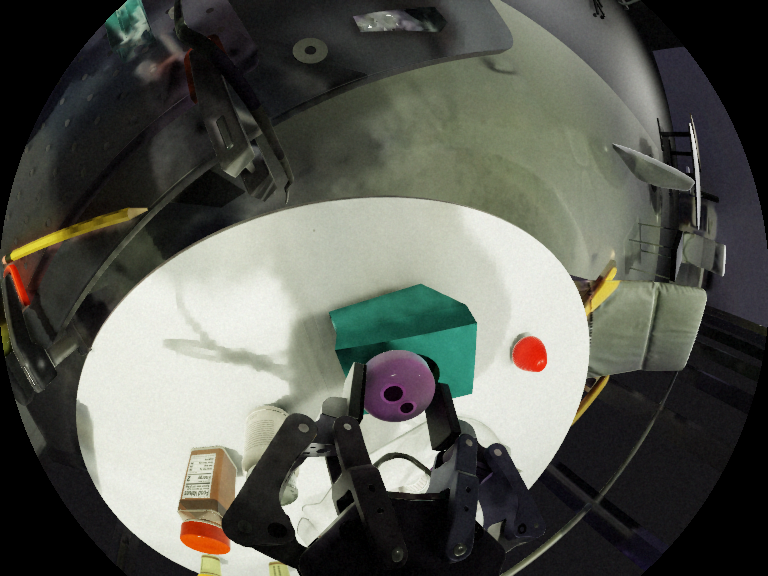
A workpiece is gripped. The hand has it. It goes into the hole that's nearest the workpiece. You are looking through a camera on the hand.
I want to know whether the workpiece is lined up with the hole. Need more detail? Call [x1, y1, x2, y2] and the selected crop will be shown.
[260, 240, 470, 450]
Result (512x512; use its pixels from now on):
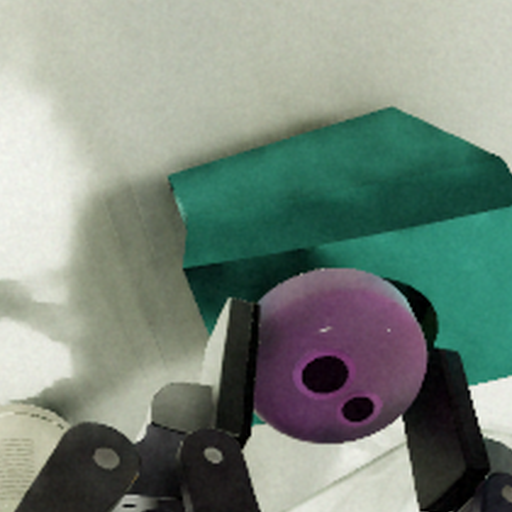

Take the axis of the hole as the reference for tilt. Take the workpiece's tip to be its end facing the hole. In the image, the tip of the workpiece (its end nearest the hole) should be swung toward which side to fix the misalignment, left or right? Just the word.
right

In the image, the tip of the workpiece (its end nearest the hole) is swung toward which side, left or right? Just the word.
left

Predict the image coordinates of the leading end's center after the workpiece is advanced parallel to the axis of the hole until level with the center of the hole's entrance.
[322, 306]

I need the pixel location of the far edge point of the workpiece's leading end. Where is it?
[339, 409]

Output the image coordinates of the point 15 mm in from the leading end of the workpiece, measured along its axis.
[336, 379]

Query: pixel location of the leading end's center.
[327, 344]

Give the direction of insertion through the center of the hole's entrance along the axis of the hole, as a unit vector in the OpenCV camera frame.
[-0.07, -0.48, 0.88]

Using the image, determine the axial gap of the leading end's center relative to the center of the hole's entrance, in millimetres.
13.7

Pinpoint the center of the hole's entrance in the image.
[350, 341]

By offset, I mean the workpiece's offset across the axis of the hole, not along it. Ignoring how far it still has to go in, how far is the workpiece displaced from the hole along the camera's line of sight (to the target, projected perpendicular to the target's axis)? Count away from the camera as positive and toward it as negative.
-16.2 mm

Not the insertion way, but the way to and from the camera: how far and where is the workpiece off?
16.2 mm too close to the camera

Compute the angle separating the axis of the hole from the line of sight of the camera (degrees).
49

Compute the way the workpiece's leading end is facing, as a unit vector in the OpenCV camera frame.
[-0.11, -0.25, 0.96]

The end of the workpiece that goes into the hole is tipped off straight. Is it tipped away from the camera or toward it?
away

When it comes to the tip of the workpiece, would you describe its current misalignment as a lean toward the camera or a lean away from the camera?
Away

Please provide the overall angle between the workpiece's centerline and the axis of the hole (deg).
14
